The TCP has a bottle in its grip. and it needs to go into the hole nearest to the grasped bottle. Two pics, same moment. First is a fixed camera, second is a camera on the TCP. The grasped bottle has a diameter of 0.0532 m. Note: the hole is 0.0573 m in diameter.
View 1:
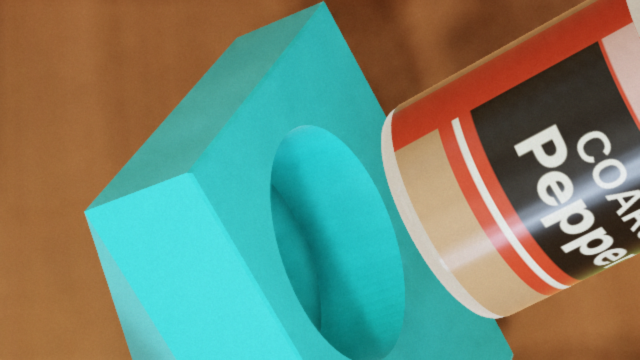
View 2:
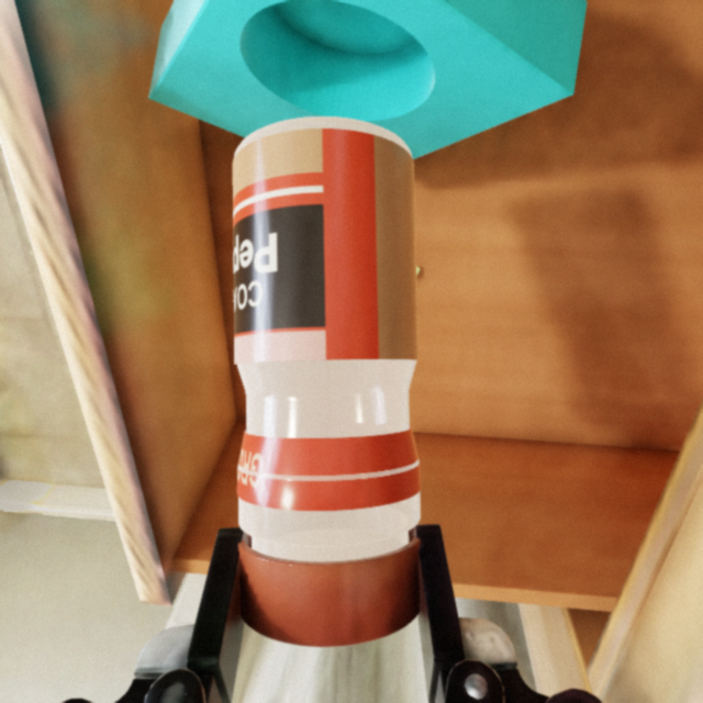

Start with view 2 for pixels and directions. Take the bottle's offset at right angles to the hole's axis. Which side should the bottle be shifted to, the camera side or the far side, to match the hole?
The camera side, 2.4 mm.

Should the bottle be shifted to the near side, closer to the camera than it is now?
Yes

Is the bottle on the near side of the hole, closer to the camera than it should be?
No

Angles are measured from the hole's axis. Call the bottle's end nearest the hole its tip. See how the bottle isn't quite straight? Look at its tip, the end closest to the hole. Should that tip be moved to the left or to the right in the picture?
Right

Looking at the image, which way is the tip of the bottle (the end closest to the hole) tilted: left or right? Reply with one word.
left

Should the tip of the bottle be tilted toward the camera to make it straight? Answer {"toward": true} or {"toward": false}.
{"toward": true}

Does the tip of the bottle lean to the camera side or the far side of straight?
It leans to the far side, by 2°.

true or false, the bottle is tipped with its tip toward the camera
false
